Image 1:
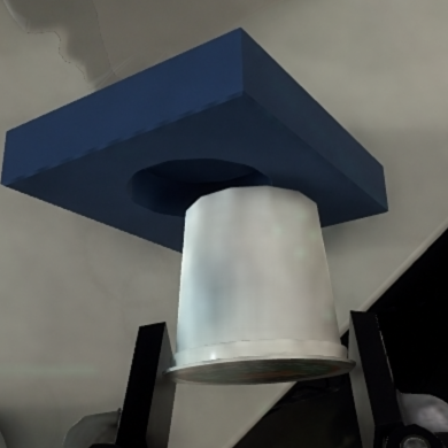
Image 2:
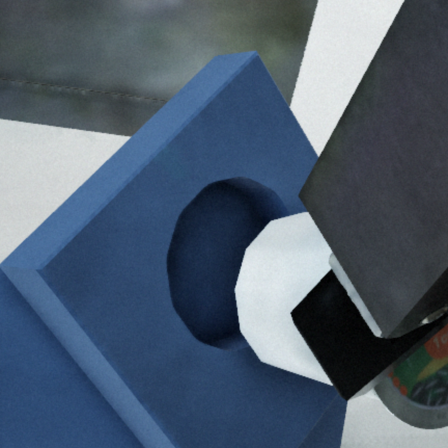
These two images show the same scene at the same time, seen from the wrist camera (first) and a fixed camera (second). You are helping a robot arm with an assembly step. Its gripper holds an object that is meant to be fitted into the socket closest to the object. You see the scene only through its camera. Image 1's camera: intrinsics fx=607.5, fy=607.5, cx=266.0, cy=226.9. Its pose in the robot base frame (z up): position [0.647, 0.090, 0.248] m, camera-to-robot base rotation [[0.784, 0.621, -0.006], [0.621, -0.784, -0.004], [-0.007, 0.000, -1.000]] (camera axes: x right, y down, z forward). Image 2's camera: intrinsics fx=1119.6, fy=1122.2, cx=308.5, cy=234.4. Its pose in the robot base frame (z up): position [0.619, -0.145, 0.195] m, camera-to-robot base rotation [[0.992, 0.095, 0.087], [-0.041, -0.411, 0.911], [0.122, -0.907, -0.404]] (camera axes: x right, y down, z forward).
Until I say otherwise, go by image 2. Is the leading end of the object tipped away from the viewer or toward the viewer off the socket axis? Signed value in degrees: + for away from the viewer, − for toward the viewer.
0
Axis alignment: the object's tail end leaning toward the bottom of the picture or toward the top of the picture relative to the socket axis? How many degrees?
0 deg
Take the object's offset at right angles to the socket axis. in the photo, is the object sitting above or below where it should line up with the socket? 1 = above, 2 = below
2
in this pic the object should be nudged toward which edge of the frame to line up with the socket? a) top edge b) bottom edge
a
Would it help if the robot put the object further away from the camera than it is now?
No
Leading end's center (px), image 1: (251, 211)
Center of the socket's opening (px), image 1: (200, 191)
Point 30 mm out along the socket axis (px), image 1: (201, 299)
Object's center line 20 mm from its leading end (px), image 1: (255, 278)
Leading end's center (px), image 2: (293, 291)
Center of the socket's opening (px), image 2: (237, 263)
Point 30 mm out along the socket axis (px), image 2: (328, 271)
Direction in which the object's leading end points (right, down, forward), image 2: [-0.69, -0.03, 0.72]
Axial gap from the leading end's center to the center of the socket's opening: 2.6 mm
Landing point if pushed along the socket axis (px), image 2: (285, 291)
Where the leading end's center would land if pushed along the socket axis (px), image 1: (251, 202)
